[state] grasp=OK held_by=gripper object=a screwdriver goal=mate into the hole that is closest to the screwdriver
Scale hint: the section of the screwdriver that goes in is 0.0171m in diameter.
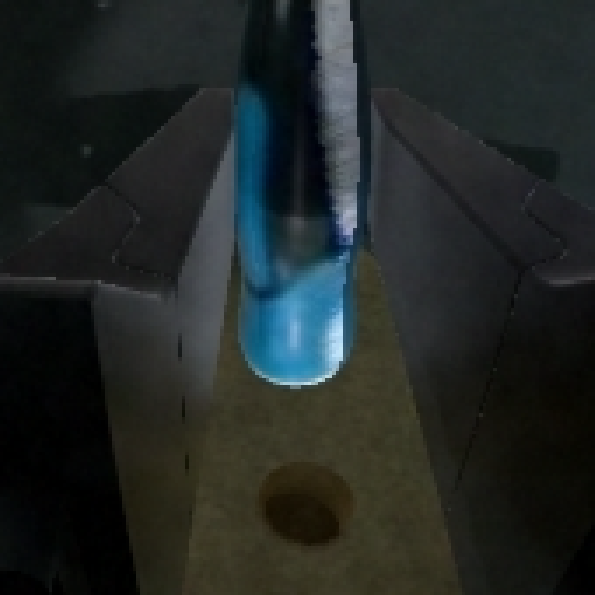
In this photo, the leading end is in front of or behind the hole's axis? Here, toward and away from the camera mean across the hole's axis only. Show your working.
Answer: Leading end at x=295, y=362, hole at x=306, y=502
Gap along the axis ≈ 34.3 mm
Pushed straight in, it lands at x=266, y=471
Its miss has a component of 18.5 px away from the viewer
Scale that way ≈ 4.63 px/mm
Offset = 18.5 / 4.63 = 4.0 mm
Final answer: behind
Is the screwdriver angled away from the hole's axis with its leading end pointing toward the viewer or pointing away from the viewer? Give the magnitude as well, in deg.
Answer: toward, 11 deg
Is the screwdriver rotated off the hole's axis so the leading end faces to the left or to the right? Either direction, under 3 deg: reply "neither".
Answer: right
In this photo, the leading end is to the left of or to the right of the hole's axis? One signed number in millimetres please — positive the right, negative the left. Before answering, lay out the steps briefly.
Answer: Leading end at x=295, y=362, hole at x=306, y=502
Gap along the axis ≈ 34.3 mm
Pushed straight in, it lands at x=266, y=471
Its miss has a component of 48.3 px to the left
Scale that way ≈ 5.54 px/mm
Offset = 48.3 / 5.54 = 8.7 mm
Final answer: -8.7
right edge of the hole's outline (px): x=354, y=515
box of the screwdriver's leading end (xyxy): [248, 334, 342, 392]
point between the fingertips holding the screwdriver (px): x=285, y=123
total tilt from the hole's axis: 15 deg
